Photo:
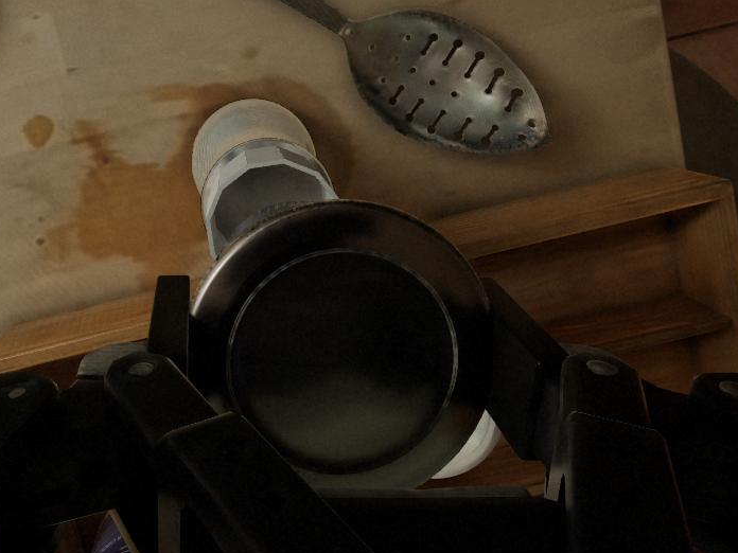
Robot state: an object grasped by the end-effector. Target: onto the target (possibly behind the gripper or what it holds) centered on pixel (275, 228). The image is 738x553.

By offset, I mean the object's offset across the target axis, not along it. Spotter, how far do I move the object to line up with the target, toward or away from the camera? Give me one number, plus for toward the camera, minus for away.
+15 mm
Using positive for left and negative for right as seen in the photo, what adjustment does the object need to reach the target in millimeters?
+1 mm
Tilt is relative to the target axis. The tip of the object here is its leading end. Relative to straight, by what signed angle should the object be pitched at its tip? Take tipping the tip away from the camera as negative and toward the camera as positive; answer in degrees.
+2°
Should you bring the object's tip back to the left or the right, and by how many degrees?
The right, 3°
